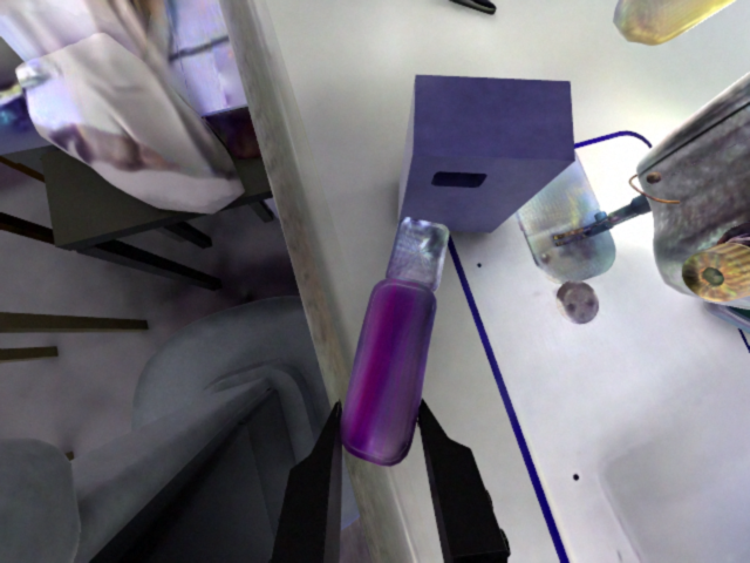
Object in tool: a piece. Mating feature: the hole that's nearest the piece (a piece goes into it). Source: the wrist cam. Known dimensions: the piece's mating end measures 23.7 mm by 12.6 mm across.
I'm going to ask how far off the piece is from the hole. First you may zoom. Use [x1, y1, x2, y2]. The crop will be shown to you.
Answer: [270, 110, 560, 400]
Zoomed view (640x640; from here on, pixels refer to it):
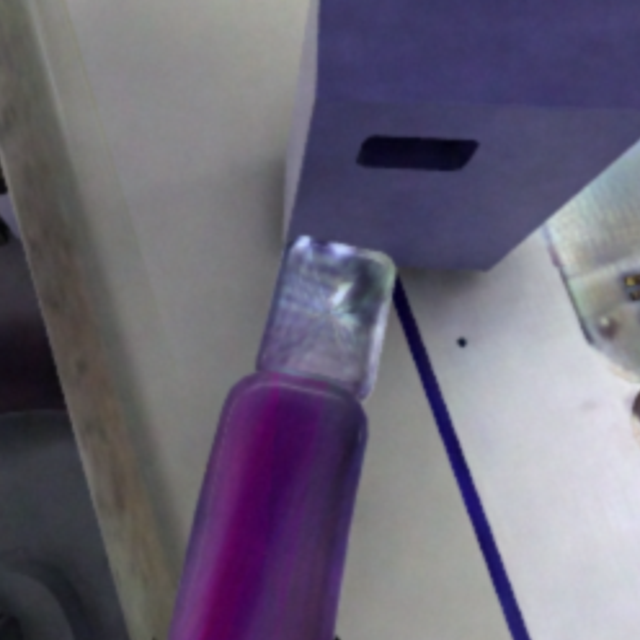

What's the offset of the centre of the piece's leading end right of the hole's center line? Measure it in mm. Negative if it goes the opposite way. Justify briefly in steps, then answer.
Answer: Leading end at [340, 252], hole at [415, 154]
Gap along the axis ≈ 26.0 mm
Pushed straight in, it lands at [343, 138]
Its miss has a component of 72.6 px left
Scale that way ≈ 4.63 px/mm
Offset = 72.6 / 4.63 = 15.7 mm
So: -15.7

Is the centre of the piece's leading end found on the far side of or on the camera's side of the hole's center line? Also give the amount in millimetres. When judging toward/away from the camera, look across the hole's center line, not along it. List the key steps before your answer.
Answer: Leading end at [340, 252], hole at [415, 154]
Gap along the axis ≈ 26.0 mm
Pushed straight in, it lands at [343, 138]
Its miss has a component of 19.6 px towards the camera
Scale that way ≈ 2.3 px/mm
Offset = 19.6 / 2.3 = 8.5 mm
So: 8.5 mm to the camera's side

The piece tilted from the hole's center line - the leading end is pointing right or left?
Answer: right

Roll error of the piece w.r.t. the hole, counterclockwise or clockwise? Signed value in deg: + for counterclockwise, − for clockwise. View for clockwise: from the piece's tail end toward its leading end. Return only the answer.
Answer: 2

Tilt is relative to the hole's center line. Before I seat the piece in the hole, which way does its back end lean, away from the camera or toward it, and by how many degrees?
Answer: Toward the camera, by 8 degrees.

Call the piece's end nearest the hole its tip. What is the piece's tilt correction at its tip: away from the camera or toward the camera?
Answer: The tip needs 8° toward the camera.
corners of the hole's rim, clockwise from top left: [365, 135], [483, 140], [461, 171], [353, 166]
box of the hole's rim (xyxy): [353, 135, 483, 171]
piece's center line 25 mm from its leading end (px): [316, 363]
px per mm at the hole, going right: 4.6
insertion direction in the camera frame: [0.05, -0.98, 0.17]
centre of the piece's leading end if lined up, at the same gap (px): [414, 265]
